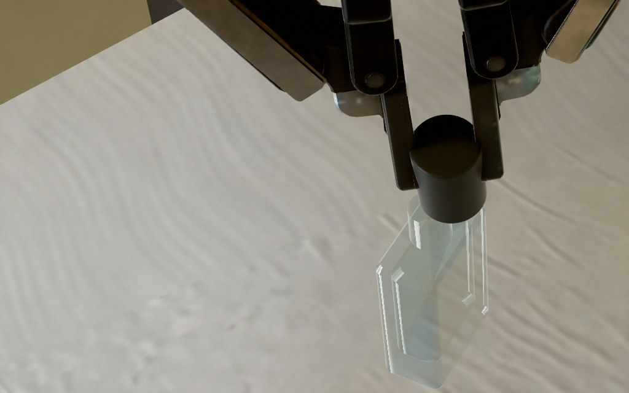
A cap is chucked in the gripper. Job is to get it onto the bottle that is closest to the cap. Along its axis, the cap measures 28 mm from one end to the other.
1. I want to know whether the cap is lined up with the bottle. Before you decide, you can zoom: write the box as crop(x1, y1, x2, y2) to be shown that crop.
crop(350, 60, 540, 250)
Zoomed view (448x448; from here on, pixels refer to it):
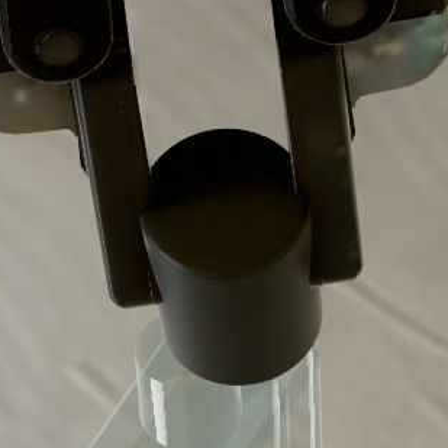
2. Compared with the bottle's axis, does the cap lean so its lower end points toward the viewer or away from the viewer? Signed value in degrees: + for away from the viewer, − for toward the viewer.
14.9
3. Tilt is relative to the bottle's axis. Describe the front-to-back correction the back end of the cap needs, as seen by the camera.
Leaning away from the camera
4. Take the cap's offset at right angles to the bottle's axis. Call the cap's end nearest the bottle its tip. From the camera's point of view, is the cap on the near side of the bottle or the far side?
The near side.
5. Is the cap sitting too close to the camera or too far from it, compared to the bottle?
Too close
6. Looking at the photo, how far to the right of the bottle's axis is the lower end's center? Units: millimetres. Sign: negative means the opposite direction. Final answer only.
6.7
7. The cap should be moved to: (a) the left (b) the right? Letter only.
a
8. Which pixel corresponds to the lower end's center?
(241, 313)
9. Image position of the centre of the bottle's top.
(186, 348)
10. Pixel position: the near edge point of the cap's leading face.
(246, 385)
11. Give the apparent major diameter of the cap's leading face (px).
162 px
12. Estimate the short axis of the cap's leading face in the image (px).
142 px
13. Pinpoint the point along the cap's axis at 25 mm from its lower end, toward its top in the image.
(224, 209)
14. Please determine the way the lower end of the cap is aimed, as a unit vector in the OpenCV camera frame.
[0.15, 0.46, 0.87]
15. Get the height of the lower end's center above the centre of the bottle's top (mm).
6.7 mm
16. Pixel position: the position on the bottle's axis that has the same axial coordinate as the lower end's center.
(184, 310)
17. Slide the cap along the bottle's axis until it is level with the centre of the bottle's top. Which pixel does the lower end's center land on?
(243, 351)
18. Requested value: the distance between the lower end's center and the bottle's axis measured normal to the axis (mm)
6.8 mm
